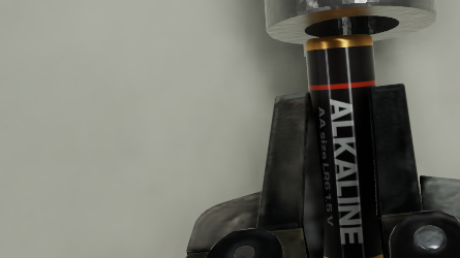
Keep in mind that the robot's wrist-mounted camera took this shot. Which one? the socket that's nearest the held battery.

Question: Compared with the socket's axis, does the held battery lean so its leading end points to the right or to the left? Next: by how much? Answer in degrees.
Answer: 0°
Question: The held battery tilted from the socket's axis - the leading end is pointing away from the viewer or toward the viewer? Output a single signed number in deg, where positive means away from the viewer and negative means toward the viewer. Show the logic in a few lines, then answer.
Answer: If it were straight, the held battery would be seen about 78° from end-on
It's seen about 88° from end-on
Its rear end leans 88 - 78 = 10° away from the viewer, so its leading end points toward the viewer
Answer: -10
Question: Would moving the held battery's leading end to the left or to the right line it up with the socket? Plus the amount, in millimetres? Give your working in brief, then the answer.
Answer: Leading end at [338, 36], socket at [351, 27]
Gap along the axis ≈ 1.4 mm
Pushed straight in, it lands at [338, 30]
Its miss has a component of 14.0 px to the left
Scale that way ≈ 4.86 px/mm
Offset = 14.0 / 4.86 = 2.9 mm
Answer: right, 2.9 mm
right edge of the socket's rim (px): [400, 23]
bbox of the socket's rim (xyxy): [304, 15, 399, 37]
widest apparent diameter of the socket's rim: 95 px
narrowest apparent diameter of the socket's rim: 21 px
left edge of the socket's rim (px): [303, 31]
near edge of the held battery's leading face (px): [338, 35]
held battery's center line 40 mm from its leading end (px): [354, 230]
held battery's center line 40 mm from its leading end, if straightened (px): [355, 235]
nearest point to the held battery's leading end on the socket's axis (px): [352, 33]
